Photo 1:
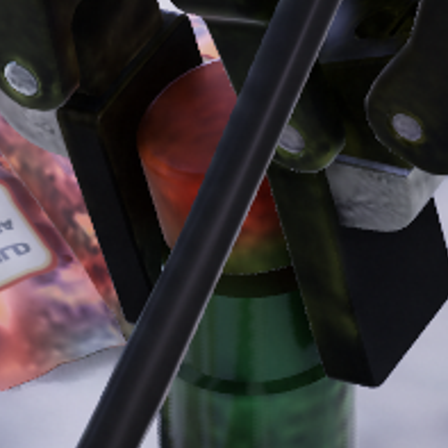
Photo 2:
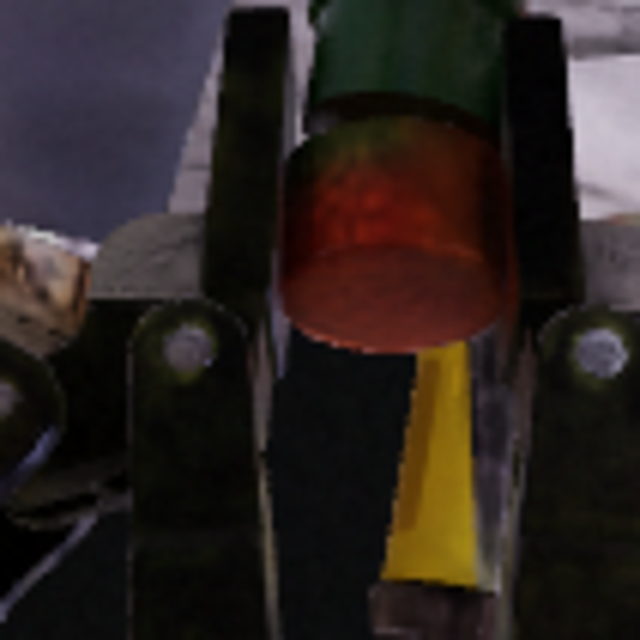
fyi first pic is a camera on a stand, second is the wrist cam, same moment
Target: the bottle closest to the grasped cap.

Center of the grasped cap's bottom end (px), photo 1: [264, 207]
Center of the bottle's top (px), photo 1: [251, 244]
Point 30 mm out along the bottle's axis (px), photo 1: [244, 41]
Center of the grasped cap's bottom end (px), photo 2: [393, 181]
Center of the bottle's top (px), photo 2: [401, 138]
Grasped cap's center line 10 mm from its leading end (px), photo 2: [394, 260]
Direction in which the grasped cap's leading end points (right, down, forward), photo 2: [0.04, -0.87, 0.50]
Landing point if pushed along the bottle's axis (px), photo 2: [398, 148]
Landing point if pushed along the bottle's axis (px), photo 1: [264, 234]

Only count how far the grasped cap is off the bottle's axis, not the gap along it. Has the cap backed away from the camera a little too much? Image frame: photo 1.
Yes

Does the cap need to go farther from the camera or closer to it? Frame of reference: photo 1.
Closer to the camera, by 2.0 mm.

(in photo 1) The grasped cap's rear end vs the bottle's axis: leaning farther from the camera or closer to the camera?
Closer

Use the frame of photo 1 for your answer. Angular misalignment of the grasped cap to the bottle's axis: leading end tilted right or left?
Right

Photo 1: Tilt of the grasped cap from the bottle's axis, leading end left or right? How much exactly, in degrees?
11.4° right
